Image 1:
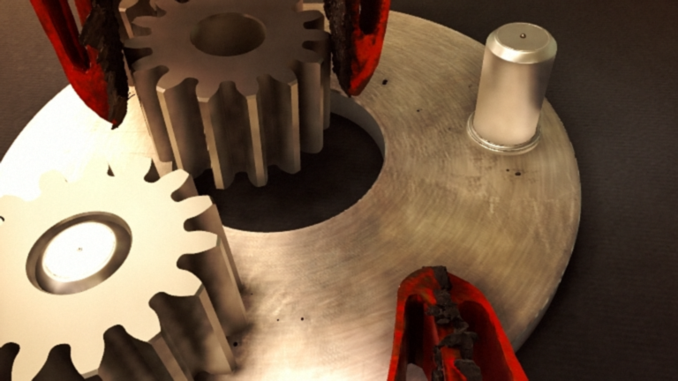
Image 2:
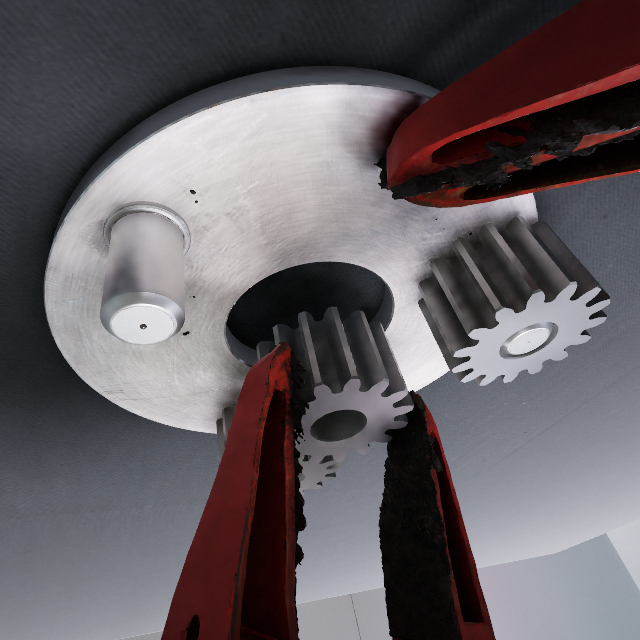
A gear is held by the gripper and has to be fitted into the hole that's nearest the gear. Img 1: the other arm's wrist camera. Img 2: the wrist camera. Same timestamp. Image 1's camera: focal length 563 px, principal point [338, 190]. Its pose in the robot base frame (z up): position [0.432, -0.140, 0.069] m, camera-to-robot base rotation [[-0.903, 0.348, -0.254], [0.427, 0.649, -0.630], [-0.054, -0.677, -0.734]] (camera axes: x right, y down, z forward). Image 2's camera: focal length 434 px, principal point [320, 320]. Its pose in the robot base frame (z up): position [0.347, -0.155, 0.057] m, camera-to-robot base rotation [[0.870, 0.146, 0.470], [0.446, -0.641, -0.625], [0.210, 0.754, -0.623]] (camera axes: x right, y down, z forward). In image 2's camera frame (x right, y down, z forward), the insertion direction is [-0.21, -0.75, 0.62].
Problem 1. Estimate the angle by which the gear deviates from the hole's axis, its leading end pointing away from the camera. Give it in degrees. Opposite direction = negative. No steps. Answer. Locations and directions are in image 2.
5
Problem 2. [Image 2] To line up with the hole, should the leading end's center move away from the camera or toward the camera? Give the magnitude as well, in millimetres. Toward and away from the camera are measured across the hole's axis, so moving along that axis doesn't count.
Toward, 10.1 mm
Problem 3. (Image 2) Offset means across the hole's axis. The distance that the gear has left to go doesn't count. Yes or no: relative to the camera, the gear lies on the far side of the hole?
Yes
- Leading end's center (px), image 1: [241, 124]
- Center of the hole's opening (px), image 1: [279, 148]
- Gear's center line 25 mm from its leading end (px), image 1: [228, 34]
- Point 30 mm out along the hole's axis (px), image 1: [260, 39]
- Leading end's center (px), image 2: [321, 355]
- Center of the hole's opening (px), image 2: [311, 326]
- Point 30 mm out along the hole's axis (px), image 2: [335, 415]
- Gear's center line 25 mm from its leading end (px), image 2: [338, 425]
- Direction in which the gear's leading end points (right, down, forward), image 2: [-0.19, -0.70, 0.69]
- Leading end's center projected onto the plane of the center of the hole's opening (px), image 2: [318, 344]
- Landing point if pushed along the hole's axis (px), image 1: [244, 137]
